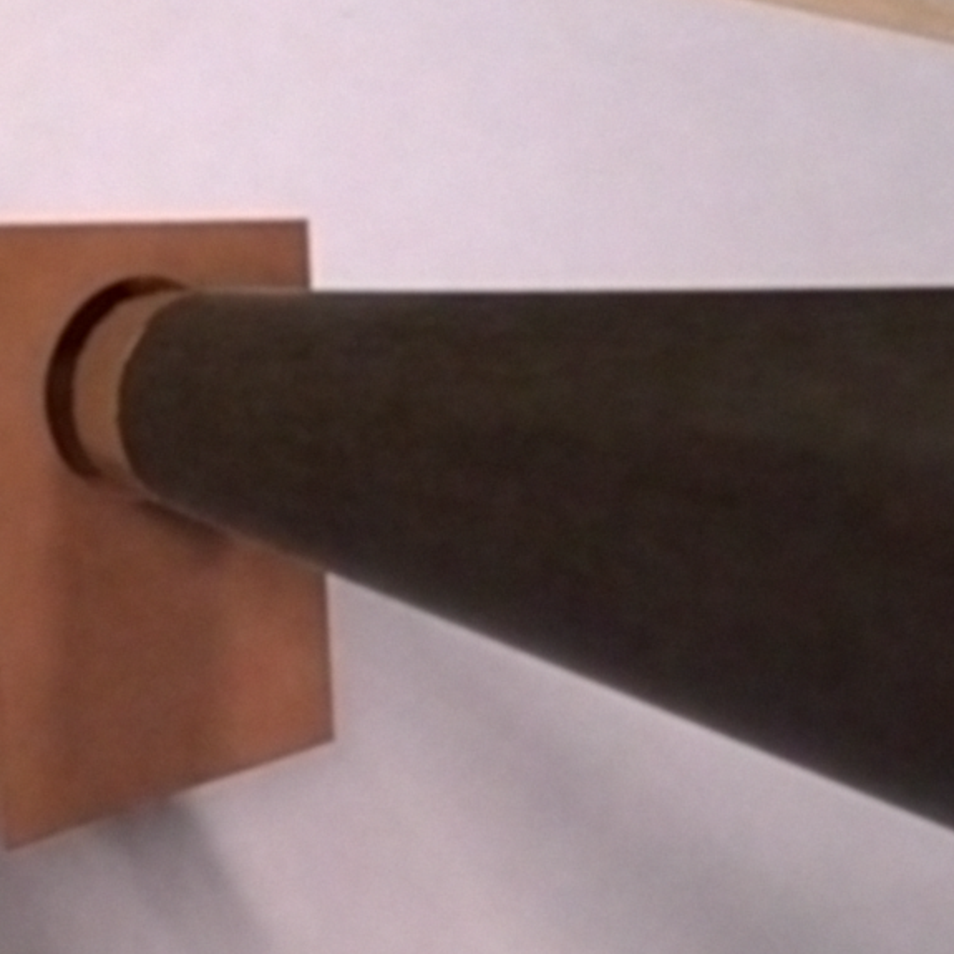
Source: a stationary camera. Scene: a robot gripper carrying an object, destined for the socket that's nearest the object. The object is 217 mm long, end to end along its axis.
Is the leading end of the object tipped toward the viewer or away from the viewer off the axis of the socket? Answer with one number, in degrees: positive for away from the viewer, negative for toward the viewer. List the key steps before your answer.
If it were straight, the object would be seen about 31° from end-on
It's seen about 33° from end-on
Its tail end leans 33 - 31 = 2° away from the viewer, so its leading end points toward the viewer
Answer: -2

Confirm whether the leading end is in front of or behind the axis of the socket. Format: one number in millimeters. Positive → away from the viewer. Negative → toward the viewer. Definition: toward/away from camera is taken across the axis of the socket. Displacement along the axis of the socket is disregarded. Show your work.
Leading end at (152, 390), socket at (145, 387)
Gap along the axis ≈ 1.1 mm
Pushed straight in, it lands at (146, 389)
Its miss has a component of 1.4 px away from the viewer
Scale that way ≈ 9.17 px/mm
Offset = 1.4 / 9.17 = 0.2 mm
Answer: 0.2

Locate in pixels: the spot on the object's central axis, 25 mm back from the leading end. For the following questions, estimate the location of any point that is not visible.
(353, 418)

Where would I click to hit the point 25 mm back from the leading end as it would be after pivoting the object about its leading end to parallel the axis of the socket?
(344, 420)

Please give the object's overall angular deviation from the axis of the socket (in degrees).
2°
